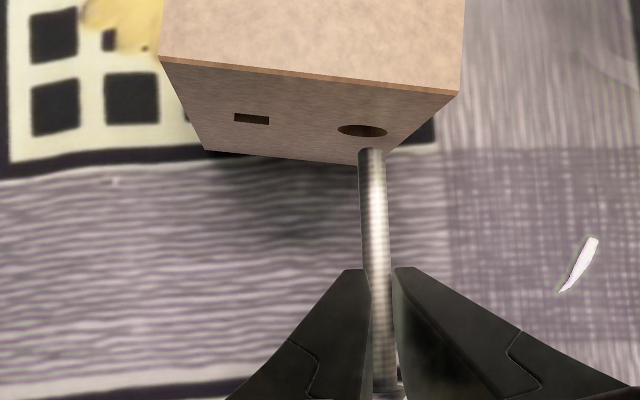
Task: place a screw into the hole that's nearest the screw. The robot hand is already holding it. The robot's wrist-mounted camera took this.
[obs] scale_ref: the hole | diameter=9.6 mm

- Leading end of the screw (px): (370, 149)
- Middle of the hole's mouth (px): (362, 131)
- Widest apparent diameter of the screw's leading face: 28 px
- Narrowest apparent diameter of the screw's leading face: 6 px
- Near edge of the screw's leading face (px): (370, 146)
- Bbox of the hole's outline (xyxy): [337, 124, 388, 137]
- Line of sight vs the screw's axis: 77.2°
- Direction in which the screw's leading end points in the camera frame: [-0.04, -0.99, 0.14]
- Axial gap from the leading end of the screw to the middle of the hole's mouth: 2 mm
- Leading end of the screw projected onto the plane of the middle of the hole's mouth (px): (371, 137)
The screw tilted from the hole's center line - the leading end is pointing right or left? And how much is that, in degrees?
7.4° left
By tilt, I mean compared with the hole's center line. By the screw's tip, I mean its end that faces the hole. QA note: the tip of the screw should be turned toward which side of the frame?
Right
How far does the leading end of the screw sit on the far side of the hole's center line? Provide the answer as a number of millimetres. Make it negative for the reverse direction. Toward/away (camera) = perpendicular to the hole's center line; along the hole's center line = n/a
+5
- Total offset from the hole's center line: 5 mm
